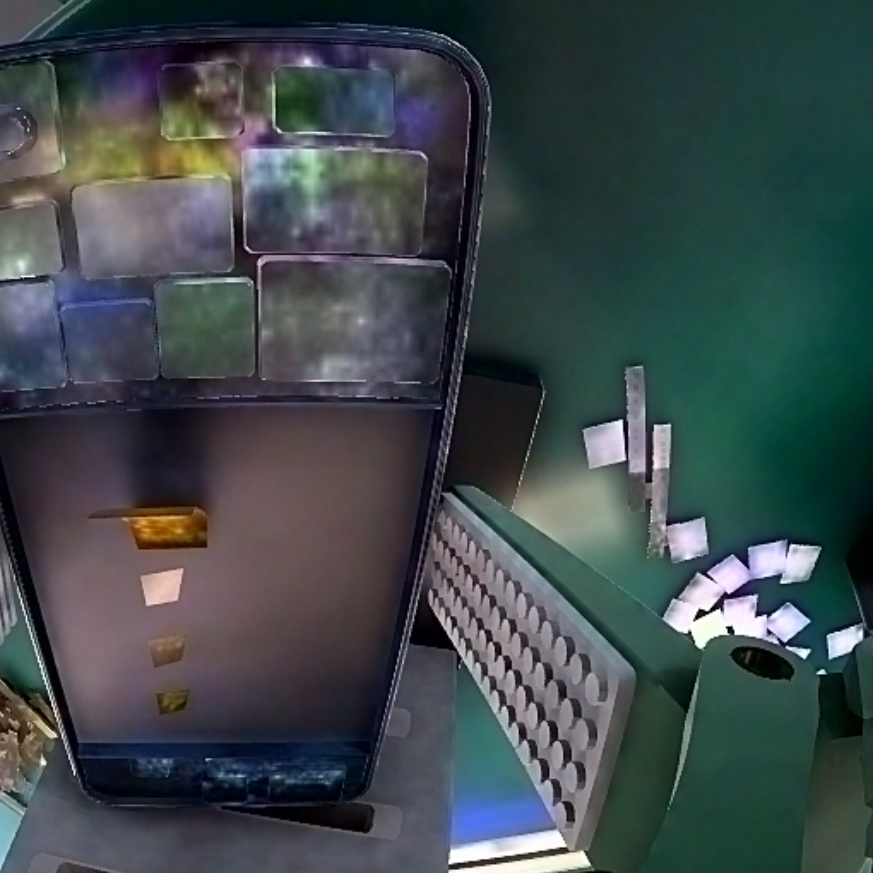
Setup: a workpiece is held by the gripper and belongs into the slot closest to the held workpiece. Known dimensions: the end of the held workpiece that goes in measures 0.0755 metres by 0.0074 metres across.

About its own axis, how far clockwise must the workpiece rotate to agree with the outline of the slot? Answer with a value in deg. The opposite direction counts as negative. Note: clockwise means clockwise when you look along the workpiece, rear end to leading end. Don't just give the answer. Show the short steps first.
Across its leading end, its midline runs from [100, 796] to [350, 795]
Matched to the slot, that would run from [106, 774] to [349, 818]
So it's rolled about 12° counterclockwise
Answer: 12
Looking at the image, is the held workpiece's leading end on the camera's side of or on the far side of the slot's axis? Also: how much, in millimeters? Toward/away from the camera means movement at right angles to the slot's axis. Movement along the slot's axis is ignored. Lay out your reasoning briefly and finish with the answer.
Leading end at [225, 797], slot at [231, 796]
Gap along the axis ≈ 1.7 mm
Pushed straight in, it lands at [225, 801]
Its miss has a component of 4.9 px towards the camera
Scale that way ≈ 3.2 px/mm
Offset = 4.9 / 3.2 = 1.5 mm
Answer: camera's side, 1.5 mm
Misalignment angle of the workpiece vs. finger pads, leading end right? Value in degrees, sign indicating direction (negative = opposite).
-1
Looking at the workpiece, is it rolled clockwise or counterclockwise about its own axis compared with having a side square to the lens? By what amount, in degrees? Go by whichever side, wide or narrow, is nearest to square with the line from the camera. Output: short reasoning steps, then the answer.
Across its leading end, its midline runs from [100, 796] to [350, 795]
Square to the camera, that would run from [100, 799] to [349, 792]
So it's rolled about 2° clockwise
Answer: clockwise, 2°
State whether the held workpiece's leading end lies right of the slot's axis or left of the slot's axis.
left
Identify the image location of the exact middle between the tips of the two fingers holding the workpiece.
[218, 540]
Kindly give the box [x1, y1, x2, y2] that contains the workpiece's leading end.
[99, 784, 351, 808]
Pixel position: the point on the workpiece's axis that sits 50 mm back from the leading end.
[221, 674]
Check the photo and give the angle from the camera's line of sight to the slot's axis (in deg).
31°
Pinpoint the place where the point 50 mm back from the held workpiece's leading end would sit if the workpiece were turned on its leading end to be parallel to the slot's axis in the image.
[221, 675]
